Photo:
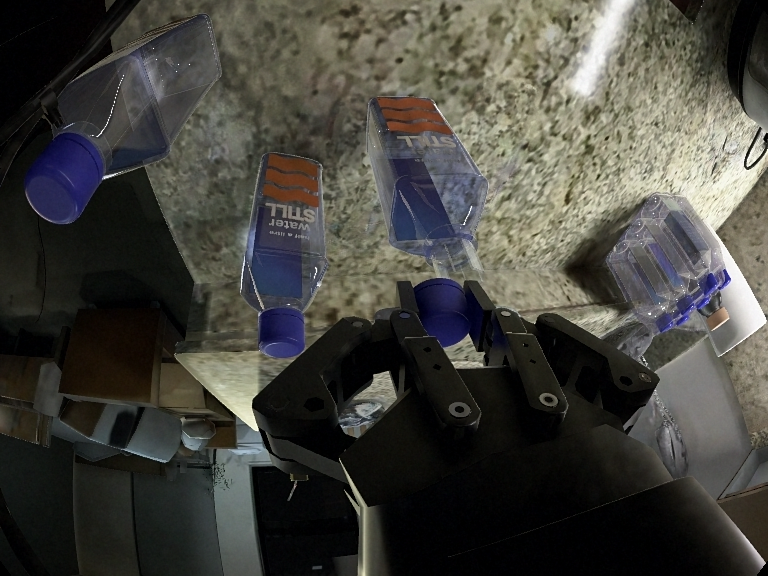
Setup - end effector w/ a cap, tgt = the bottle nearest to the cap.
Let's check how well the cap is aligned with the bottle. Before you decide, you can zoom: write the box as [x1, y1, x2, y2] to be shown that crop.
[360, 220, 520, 380]
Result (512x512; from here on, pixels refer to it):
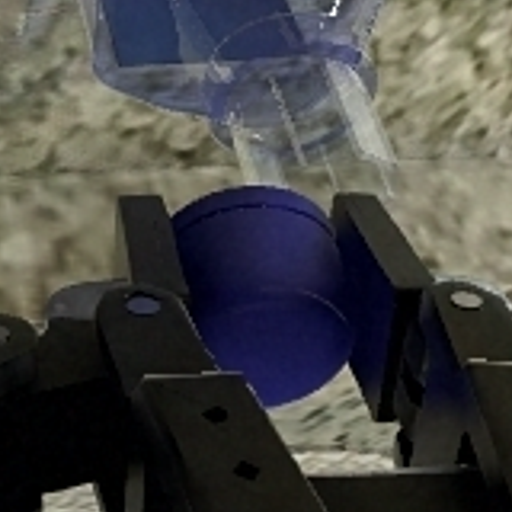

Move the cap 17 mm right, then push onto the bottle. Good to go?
Not yet. Swing the cap's tail end 4° right and 14° away from the camera, pivoting on its leading end. Then make that move, and slide it straight on.

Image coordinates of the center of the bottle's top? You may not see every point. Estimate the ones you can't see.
(330, 199)

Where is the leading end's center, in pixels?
(243, 254)

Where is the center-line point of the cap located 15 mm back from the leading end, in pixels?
(255, 323)

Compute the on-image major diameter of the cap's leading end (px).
187

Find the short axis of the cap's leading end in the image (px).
127
